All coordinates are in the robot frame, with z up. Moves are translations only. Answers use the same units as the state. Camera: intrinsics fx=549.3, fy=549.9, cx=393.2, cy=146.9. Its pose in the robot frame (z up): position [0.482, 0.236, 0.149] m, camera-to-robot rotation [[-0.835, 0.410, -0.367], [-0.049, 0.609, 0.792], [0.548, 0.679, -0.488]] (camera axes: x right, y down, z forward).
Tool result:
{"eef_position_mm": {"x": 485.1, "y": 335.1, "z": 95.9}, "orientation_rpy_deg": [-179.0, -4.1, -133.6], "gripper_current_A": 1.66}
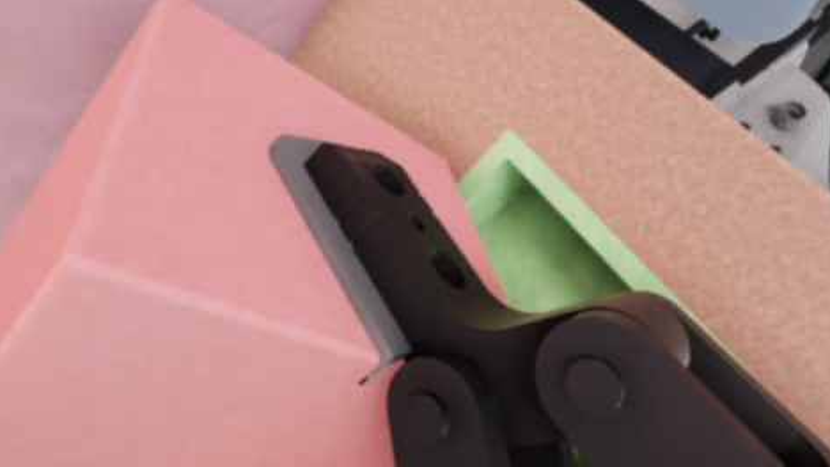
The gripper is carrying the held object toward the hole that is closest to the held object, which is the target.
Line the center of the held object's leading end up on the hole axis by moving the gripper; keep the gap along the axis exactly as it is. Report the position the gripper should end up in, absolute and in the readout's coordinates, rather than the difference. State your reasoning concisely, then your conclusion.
Now at {"x": 485.1, "y": 335.1, "z": 95.9}
Move by {"x": -8.8, "y": -9.2, "z": 17.4}
x: 485.1 - 8.8 = 476.3
y: 335.1 - 9.2 = 325.9
z: 95.9 + 17.4 = 113.3
So: {"x": 476.3, "y": 325.9, "z": 113.3}

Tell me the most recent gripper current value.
1.66 A
